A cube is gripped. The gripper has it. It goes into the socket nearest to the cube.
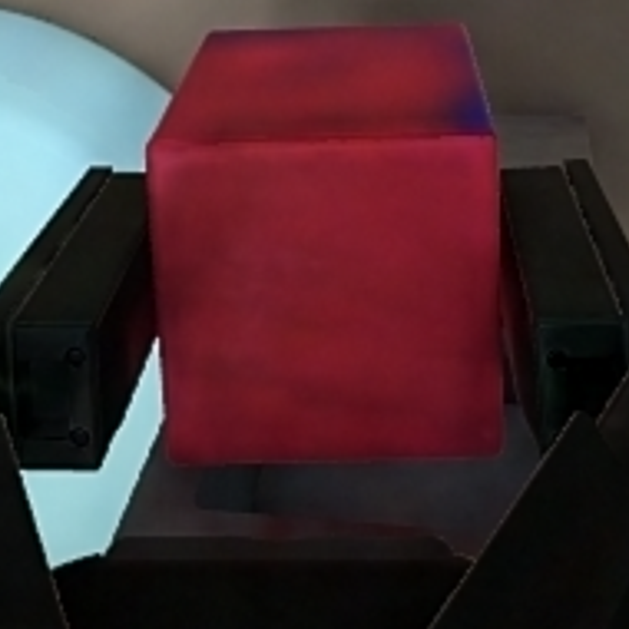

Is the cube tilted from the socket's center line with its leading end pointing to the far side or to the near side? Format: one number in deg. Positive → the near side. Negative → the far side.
5

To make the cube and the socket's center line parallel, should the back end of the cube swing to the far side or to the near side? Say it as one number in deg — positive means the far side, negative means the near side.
-5

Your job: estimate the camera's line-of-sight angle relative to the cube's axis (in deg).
55 degrees

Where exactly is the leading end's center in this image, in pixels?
(341, 354)

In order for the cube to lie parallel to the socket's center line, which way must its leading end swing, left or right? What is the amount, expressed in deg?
right, 1 degree

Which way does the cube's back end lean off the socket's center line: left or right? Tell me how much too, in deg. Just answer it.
right, 1 degree

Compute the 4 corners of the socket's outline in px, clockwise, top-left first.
(273, 271), (541, 282), (554, 538), (190, 508)

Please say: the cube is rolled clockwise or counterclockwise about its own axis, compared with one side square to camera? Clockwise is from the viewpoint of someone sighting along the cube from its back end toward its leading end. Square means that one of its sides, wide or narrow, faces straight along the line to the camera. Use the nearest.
clockwise

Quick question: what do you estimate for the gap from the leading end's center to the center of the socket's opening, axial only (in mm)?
5 mm

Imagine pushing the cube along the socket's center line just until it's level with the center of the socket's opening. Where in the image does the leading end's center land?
(343, 380)

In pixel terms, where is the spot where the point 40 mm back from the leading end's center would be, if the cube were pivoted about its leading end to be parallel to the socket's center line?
(325, 139)

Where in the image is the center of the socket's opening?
(389, 380)

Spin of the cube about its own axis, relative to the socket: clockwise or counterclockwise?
counterclockwise
